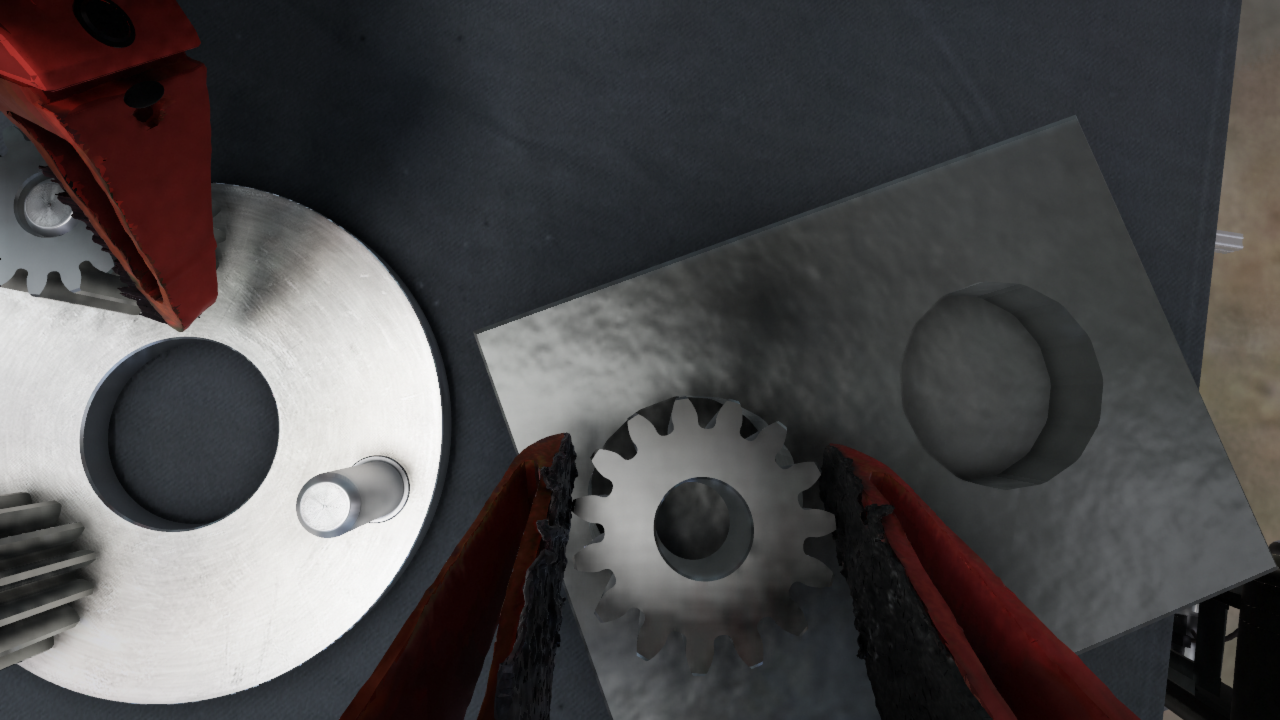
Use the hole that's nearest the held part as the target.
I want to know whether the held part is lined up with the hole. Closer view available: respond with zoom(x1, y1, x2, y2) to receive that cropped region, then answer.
zoom(420, 310, 820, 710)
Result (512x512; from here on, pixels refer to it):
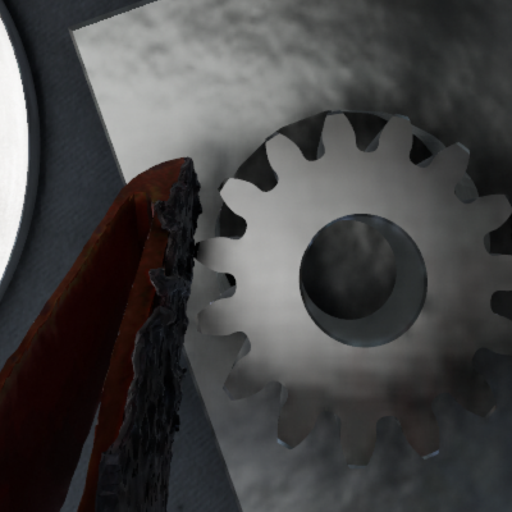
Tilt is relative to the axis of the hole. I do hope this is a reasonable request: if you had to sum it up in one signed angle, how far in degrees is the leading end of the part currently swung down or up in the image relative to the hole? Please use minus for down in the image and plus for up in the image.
-9°
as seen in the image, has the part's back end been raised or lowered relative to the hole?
it's been raised.
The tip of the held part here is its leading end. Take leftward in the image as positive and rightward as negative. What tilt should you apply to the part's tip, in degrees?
3°
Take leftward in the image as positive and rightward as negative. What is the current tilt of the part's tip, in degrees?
-3°
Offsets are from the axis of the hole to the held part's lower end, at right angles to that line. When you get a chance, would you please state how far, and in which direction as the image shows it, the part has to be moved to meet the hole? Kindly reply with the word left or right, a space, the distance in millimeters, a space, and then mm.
right 2 mm
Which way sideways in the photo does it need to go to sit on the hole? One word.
right
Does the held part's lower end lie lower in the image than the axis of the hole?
Yes
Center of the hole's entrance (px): (352, 247)
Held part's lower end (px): (348, 268)
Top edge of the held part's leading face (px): (345, 135)
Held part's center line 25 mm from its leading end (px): (362, 279)
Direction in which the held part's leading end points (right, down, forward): [0.02, 0.23, 0.97]
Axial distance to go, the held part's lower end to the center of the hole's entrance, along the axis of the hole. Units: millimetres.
Unclear from nearly end-on: about 4 to 17 mm. A look from the side would help.
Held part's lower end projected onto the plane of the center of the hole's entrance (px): (342, 259)
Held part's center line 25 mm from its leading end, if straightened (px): (374, 311)
